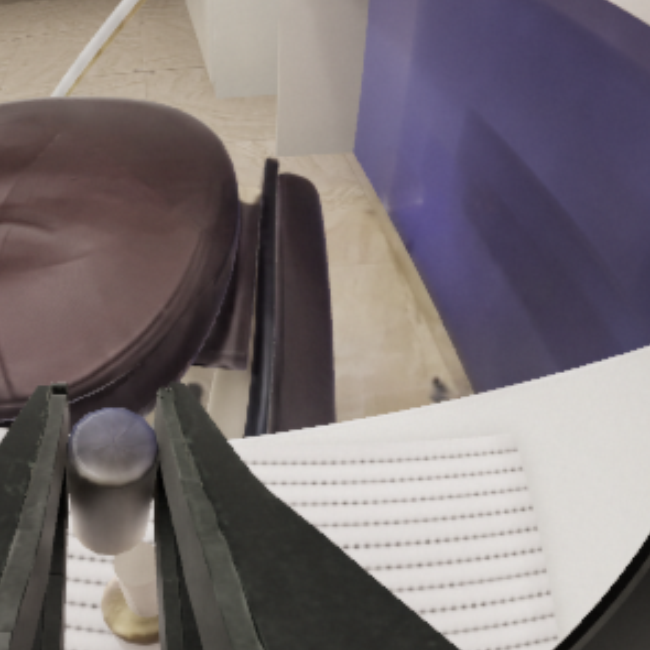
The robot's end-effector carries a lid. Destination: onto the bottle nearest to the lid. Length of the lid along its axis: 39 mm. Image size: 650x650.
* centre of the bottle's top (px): [137, 562]
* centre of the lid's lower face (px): [109, 521]
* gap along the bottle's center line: 25 mm
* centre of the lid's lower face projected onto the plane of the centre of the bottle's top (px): [123, 560]
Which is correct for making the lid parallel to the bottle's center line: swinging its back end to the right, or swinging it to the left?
left
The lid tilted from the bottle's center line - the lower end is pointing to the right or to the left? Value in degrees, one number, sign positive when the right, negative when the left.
-6
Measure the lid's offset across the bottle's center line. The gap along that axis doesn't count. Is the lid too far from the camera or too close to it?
Too far from the camera, by 2 mm.
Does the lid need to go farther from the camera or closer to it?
Closer to the camera, by 2 mm.
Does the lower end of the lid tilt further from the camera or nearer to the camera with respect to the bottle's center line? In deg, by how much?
7° further
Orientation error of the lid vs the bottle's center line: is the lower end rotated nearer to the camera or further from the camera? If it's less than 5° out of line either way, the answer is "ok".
further
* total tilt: 10°
